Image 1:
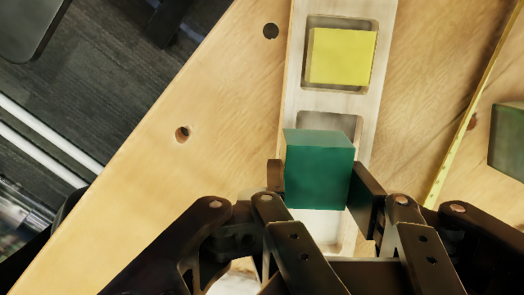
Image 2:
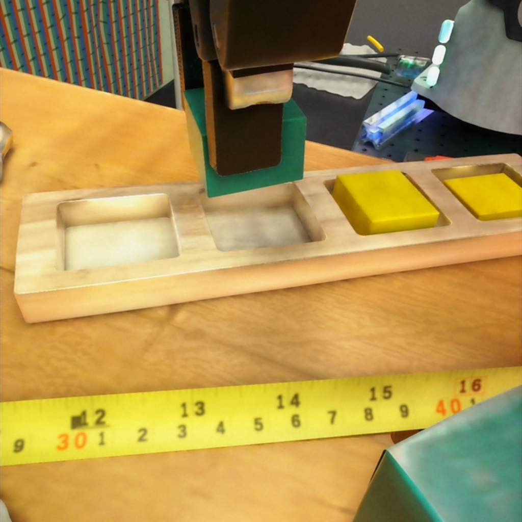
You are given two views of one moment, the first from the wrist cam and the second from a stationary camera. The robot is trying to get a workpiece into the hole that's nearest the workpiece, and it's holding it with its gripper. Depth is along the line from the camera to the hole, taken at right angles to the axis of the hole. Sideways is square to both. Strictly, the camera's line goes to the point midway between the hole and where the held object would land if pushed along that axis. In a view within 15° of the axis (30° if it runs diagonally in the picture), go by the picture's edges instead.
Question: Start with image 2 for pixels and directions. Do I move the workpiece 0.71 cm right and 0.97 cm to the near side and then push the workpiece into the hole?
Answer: No. Swing the workpiece's rear end 5 degrees right and 4 degrees to the far side, pivoting on its leading end. Then make that move, and push it straight in.
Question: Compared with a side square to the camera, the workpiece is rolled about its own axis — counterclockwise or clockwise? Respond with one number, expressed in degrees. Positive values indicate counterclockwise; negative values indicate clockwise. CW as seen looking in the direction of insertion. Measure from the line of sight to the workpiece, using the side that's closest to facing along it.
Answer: 14
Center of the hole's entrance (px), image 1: [326, 146]
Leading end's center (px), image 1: [309, 158]
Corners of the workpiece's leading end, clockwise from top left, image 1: [282, 127], [343, 130], [334, 187], [277, 185]
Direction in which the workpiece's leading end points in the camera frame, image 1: [-0.03, -0.38, 0.92]
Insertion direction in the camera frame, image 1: [0.00, -0.28, 0.96]
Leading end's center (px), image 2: [244, 164]
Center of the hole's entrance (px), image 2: [260, 214]
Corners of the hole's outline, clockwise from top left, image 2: [197, 190], [294, 182], [329, 240], [217, 253]
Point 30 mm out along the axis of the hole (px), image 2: [267, 138]
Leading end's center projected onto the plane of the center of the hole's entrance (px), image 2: [242, 197]
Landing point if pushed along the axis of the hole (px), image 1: [305, 151]
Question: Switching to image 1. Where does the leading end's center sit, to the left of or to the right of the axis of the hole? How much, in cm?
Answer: Left, 1.16 cm
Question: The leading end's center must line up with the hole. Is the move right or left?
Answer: Right
